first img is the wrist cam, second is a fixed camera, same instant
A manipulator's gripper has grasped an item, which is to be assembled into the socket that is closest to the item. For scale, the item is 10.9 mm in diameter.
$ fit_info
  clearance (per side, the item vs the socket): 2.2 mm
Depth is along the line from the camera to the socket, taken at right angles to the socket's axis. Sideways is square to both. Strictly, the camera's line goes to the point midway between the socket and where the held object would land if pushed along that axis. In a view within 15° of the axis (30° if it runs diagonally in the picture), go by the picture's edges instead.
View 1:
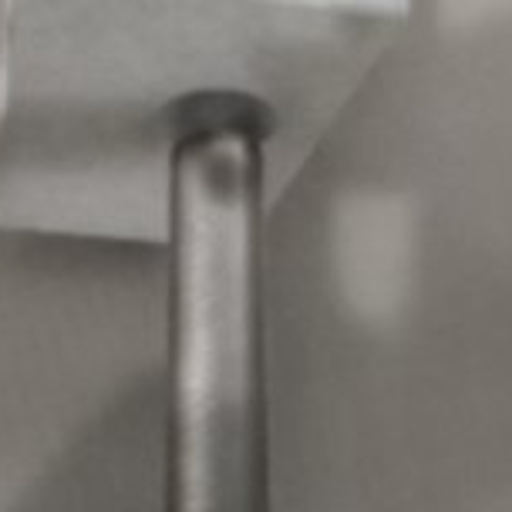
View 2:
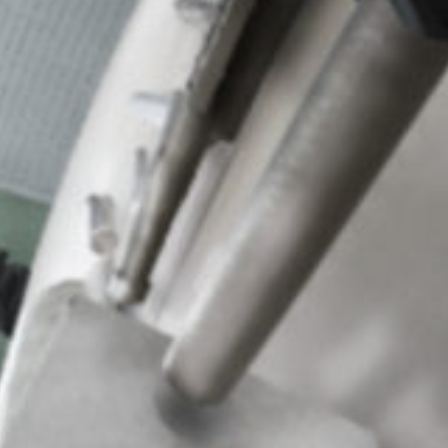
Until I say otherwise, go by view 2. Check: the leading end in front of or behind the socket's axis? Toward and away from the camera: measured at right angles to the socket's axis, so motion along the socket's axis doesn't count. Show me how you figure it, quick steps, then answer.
View 2: leading end at (196,380), socket at (198,407)
View 1: leading end at (216,151), socket at (216,123)
Let g be the gap along the axis, d the offset away from view 2's camera, and s the offset to the right in view 2
s ≈ -2.8 mm
In view 2 it looks 3.0 mm out along the axis: 0.75 g + 0.67 d + 0.02 s = 3.0
In view 1 it looks 0.0 mm across the axis (right is positive): 0.85 d - 0.53 s = 0.0
Solving: g = 5.6 mm, d = -1.7 mm
Answer: in front
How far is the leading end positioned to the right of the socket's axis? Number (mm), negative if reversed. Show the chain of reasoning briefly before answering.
Leading end at (196,380), socket at (198,407)
Gap along the axis ≈ 5.6 mm
Pushed straight in, it lands at (179,403)
Its miss has a component of 18.0 px to the left
Scale that way ≈ 6.52 px/mm
Offset = 18.0 / 6.52 = 2.8 mm
Answer: -2.8
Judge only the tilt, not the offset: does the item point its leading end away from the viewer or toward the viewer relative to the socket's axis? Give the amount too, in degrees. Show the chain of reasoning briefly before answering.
If it were straight, the item would be seen about 51° from end-on
It's seen about 49° from end-on
Its rear end leans 51 - 49 = 2° toward the viewer, so its leading end points away from the viewer
Answer: 2 degrees away
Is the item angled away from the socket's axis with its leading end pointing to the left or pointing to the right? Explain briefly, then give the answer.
Leading end at (196,380)
50 mm back along its center line: (389,57)
If it were straight, that would be at (413,73)
The difference has a component of 27.5 px to the left
At about 10.01 px/mm, that's 27.5 / 10.01 = 2.7 mm
Its rear end leans asin(2.7 / 50) = 3° that way, so its leading end points to the right
Answer: right
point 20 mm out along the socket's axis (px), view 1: (216,276)
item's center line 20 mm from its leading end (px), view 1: (217,309)
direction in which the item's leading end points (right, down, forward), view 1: [0.00, -0.93, 0.36]
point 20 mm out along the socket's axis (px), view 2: (266,316)
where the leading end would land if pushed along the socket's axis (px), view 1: (216,109)
